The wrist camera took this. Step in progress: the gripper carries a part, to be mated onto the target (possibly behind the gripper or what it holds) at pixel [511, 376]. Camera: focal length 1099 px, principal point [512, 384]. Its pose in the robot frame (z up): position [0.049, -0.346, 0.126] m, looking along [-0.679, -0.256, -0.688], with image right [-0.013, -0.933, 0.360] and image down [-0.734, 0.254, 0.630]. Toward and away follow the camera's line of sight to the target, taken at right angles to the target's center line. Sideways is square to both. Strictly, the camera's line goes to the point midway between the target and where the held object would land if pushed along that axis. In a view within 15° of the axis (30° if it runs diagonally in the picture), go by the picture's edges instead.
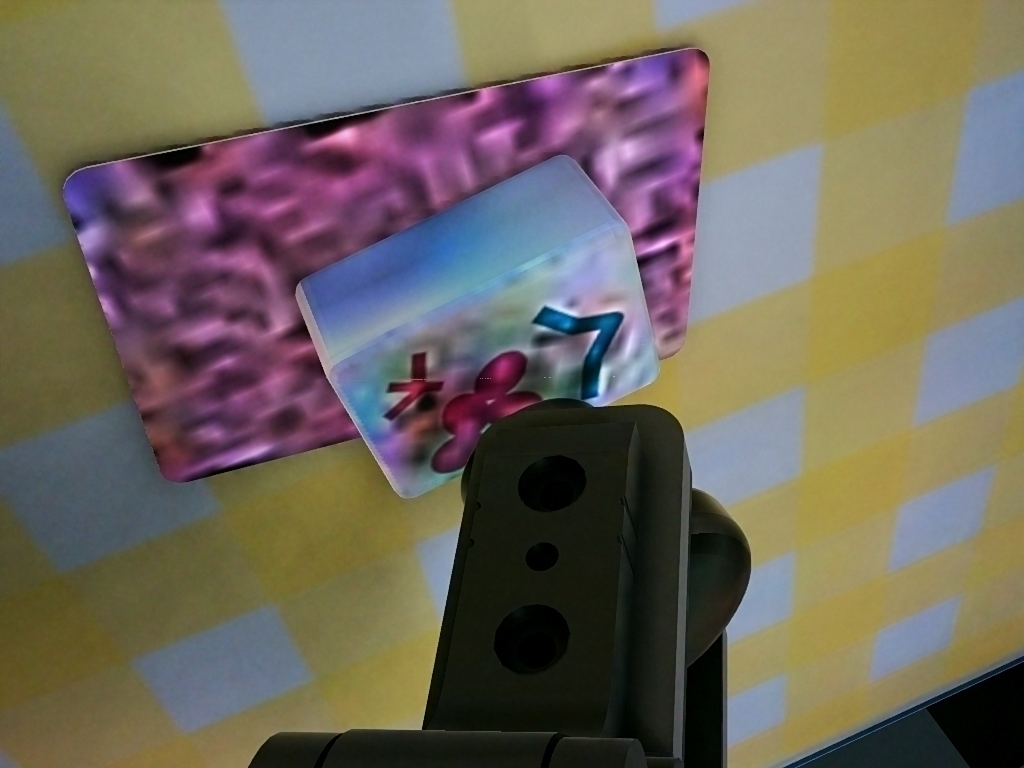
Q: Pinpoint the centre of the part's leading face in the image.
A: [533, 460]
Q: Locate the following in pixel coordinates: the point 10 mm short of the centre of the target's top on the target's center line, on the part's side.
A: [539, 425]
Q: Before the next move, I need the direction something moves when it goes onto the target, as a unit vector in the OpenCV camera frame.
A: [-0.36, -0.63, 0.69]
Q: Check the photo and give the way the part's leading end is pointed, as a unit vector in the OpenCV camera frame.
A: [-0.43, -0.60, 0.68]
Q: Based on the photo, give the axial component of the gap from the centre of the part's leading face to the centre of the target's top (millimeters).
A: 12.8 mm
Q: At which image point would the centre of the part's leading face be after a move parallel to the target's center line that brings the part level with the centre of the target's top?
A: [497, 396]
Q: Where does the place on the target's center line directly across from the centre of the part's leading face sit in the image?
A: [547, 440]
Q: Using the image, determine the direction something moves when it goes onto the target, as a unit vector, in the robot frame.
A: [0.00, 0.00, -1.00]
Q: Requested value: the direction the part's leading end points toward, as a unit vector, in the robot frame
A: [-0.02, 0.07, -1.00]
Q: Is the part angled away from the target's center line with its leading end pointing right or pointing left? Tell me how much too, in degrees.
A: Left, 4.2°
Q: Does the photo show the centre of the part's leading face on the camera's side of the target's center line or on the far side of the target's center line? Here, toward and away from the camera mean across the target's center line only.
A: Far side
